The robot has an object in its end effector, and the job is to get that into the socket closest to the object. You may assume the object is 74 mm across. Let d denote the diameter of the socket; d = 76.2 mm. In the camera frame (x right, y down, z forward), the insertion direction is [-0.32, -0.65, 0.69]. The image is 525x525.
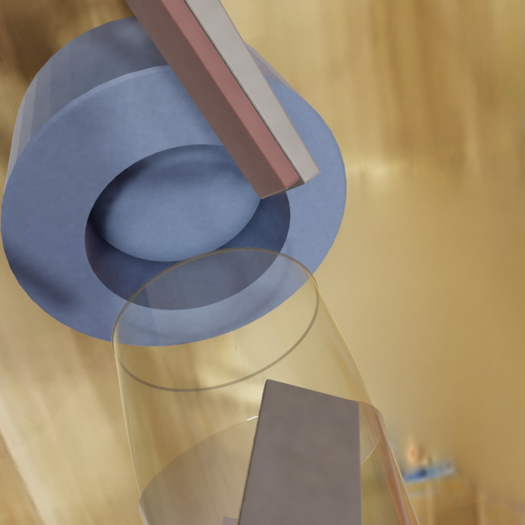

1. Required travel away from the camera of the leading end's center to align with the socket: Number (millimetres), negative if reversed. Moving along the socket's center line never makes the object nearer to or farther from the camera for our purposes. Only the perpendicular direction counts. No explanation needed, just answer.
-17.2

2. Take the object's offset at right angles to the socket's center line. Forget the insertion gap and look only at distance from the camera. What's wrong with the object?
Too far from the camera.
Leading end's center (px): (222, 328)
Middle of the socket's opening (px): (195, 239)
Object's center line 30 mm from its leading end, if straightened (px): (247, 402)
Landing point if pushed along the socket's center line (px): (202, 271)
